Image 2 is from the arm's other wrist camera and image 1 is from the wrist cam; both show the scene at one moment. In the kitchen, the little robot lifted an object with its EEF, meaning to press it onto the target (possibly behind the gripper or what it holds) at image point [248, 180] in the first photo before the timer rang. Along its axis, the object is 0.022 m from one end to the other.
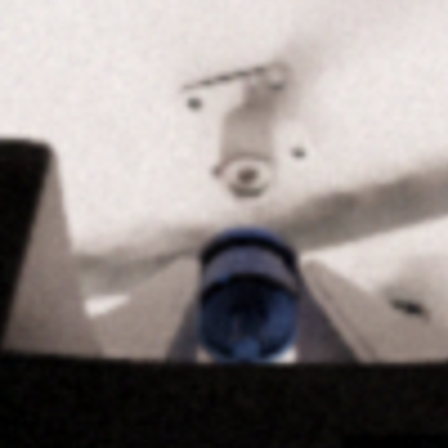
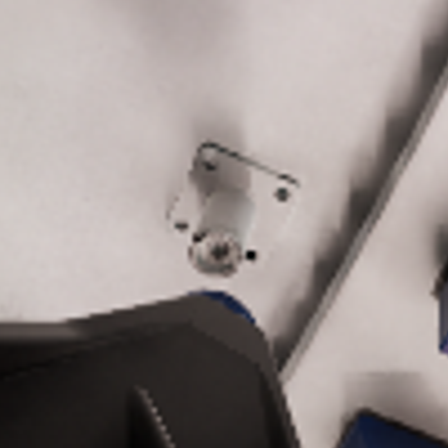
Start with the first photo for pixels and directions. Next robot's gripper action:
Swing the object's rear end 12 degrees farther from the camera, pivoting on its leading end. Shift the object 0.5 mm right and 3.7 mm closer to the camera. Then push it straight on.
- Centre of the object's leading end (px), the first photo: (246, 274)
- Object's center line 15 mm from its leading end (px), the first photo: (247, 323)
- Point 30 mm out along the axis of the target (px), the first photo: (251, 307)
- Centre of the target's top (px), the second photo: (215, 256)
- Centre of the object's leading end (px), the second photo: (212, 335)
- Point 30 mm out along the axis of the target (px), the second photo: (178, 364)
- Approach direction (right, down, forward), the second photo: [0.24, -0.31, 0.92]
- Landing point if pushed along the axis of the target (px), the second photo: (232, 272)
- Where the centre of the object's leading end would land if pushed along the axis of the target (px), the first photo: (244, 202)
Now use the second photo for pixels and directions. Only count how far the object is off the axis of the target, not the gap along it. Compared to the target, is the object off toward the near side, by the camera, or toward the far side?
Toward the far side, 1.9 mm.
